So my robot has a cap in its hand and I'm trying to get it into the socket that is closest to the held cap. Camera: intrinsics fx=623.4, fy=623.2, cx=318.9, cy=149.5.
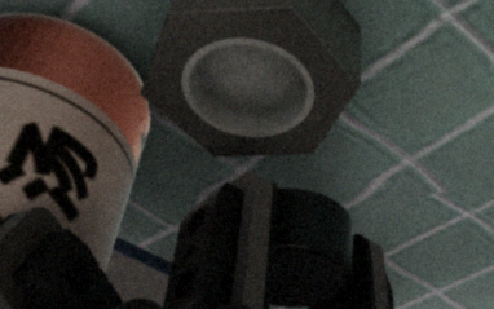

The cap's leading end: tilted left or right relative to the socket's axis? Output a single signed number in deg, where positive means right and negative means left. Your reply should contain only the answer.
0

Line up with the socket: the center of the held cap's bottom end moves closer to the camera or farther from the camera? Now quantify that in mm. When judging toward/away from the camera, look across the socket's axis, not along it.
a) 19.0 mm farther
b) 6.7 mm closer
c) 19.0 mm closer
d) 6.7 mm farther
c

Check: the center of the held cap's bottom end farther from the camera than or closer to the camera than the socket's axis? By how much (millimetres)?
19.0 mm farther

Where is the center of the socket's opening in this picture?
(248, 91)

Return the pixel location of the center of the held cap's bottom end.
(293, 224)

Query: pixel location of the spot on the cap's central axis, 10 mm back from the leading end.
(290, 257)

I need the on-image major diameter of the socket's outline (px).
120

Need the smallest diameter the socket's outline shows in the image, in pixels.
87

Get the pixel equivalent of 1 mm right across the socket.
3.8

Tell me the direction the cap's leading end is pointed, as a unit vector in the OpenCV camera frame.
[0.05, -0.74, 0.67]

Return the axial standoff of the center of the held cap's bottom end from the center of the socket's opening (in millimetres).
27.3

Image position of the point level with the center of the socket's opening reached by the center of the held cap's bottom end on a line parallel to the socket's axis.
(300, 147)

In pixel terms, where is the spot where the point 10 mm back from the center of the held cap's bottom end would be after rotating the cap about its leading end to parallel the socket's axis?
(291, 257)
